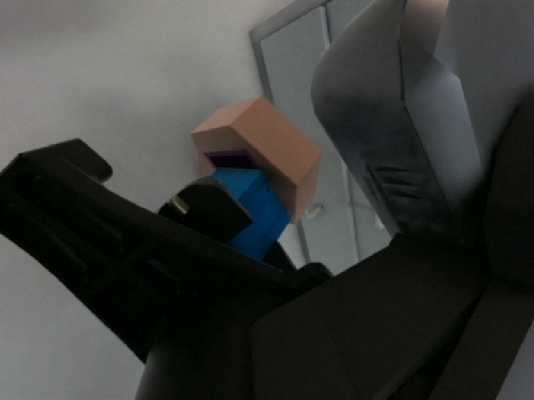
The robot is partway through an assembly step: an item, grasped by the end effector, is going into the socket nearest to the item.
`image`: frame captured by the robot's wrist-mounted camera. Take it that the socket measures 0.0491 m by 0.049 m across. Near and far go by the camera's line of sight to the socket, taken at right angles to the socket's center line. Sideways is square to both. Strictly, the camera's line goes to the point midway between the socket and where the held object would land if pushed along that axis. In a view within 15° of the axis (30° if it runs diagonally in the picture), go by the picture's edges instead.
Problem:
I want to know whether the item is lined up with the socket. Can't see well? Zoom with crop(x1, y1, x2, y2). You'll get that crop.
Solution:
crop(170, 70, 350, 250)
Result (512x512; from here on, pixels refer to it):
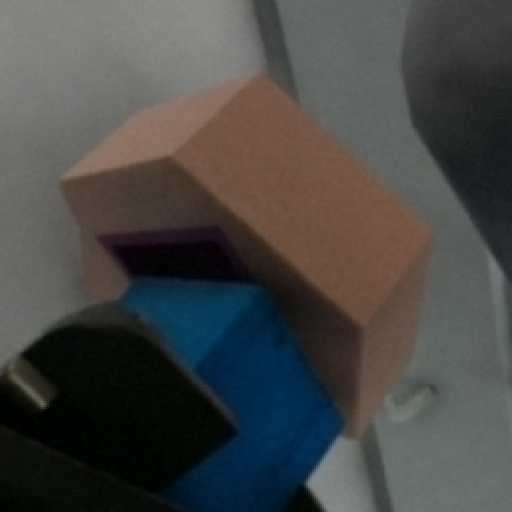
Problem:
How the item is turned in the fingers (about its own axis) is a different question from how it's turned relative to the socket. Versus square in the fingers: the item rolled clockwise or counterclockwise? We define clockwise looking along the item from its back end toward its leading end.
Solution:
clockwise
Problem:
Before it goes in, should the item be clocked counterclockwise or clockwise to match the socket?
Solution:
counterclockwise
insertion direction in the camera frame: [0.56, -0.72, 0.41]
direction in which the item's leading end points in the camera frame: [0.55, -0.72, 0.41]
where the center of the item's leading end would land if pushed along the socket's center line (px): (249, 339)
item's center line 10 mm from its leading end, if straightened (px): (219, 375)
